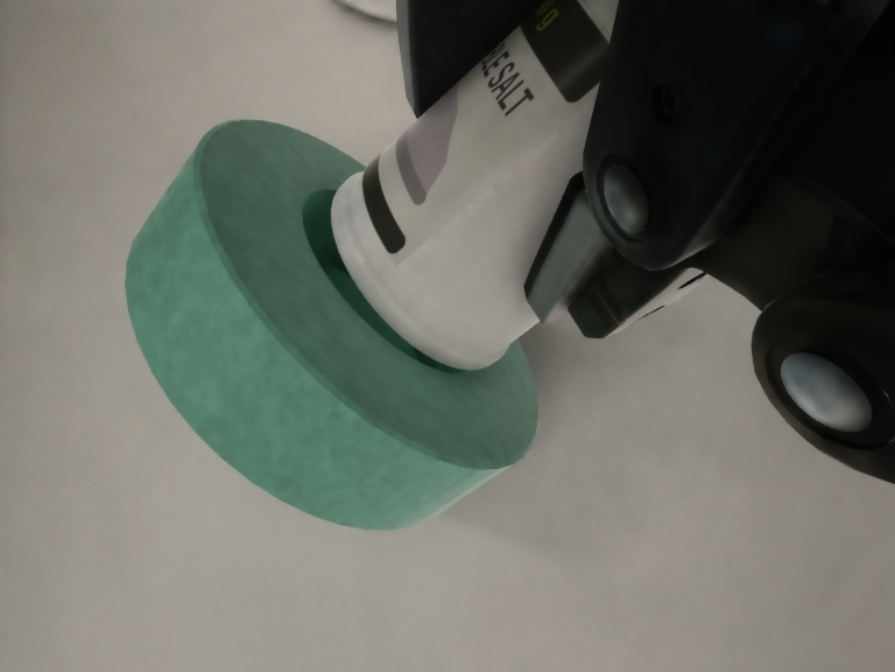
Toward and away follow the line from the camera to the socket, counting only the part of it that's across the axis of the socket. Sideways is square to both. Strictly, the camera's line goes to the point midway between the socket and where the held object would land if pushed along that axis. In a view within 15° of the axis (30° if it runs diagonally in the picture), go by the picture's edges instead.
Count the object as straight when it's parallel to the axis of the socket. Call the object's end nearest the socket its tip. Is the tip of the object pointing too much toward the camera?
No

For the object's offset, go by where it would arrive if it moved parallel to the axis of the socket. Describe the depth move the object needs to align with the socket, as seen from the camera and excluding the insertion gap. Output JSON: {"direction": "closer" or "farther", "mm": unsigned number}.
{"direction": "closer", "mm": 2}

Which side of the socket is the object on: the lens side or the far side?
the far side

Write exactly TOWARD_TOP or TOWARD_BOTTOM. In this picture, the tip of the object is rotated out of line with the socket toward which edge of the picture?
TOWARD_TOP

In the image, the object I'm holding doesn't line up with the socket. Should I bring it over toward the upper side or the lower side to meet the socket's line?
upper

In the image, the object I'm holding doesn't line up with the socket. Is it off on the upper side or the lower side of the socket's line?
lower
